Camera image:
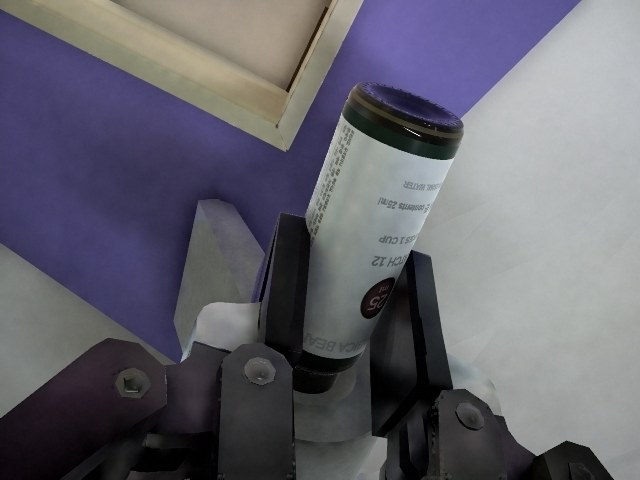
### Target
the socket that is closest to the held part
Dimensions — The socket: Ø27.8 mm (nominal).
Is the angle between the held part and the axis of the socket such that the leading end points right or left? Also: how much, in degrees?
left, 1 deg
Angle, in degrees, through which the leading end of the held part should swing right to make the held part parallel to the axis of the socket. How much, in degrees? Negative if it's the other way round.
1
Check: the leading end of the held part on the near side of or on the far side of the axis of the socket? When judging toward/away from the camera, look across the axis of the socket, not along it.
near side
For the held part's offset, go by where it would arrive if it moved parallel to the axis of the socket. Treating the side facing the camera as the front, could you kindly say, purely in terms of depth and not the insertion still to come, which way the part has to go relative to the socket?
Toward the back
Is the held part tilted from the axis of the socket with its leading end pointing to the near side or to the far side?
near side
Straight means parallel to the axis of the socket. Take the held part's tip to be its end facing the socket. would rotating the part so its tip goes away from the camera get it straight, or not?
yes
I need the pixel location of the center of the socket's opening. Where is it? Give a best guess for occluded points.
(304,362)
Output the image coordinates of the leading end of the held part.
(302,366)
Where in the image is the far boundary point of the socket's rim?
(316,330)
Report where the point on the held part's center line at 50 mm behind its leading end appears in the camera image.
(374,192)
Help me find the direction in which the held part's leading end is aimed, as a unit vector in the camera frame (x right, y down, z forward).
[-0.32, 0.84, 0.45]
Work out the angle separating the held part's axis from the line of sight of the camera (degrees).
51 deg
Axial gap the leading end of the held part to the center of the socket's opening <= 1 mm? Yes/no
yes
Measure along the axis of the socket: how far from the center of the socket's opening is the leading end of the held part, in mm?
0.7 mm
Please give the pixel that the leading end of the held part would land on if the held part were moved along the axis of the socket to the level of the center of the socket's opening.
(301,368)
